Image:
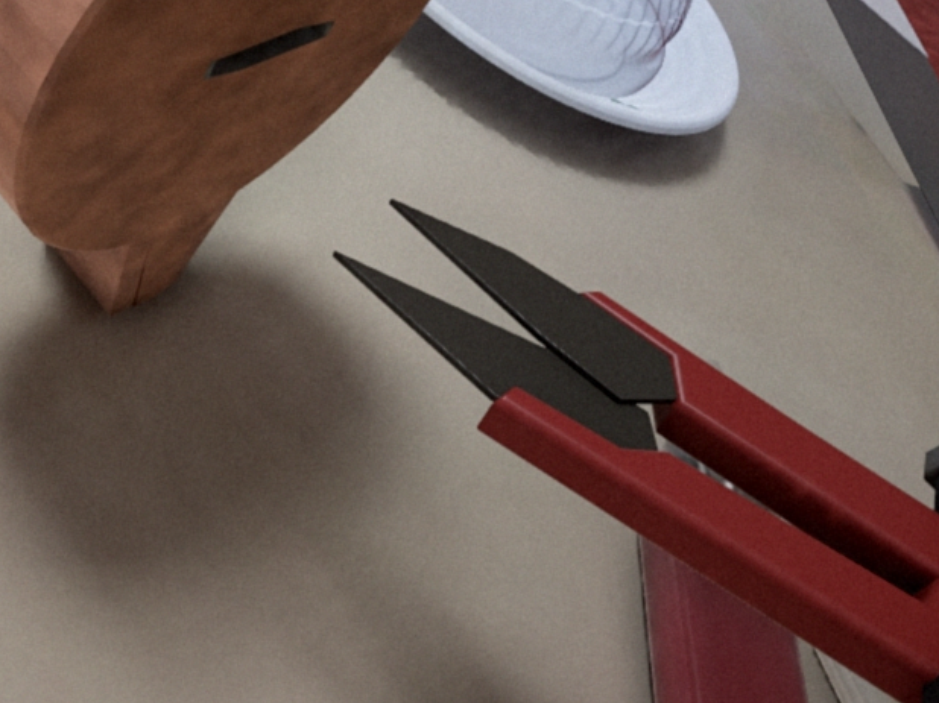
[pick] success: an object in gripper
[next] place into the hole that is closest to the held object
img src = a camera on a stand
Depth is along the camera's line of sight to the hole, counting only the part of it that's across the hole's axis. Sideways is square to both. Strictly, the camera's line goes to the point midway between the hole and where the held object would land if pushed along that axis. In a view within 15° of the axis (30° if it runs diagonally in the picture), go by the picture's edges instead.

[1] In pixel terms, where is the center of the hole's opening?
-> [272, 47]
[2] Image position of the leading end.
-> [362, 225]
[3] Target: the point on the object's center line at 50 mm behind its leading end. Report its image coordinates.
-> [797, 509]
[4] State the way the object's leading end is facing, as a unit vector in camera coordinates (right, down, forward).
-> [-0.79, -0.54, 0.30]
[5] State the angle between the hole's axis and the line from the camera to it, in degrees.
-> 67°
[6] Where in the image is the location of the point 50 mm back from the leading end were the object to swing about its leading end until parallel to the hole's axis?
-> [709, 600]
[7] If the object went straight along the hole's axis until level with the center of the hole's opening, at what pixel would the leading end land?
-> [234, 87]
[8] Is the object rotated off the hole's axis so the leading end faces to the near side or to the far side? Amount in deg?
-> far side, 1°
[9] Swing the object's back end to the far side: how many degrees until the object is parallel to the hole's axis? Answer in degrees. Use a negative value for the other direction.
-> 1
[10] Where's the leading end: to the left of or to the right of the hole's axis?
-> left
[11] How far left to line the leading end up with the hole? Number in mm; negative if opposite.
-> -6
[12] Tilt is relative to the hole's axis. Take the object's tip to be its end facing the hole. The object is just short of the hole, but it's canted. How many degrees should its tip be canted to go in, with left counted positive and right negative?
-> -14°
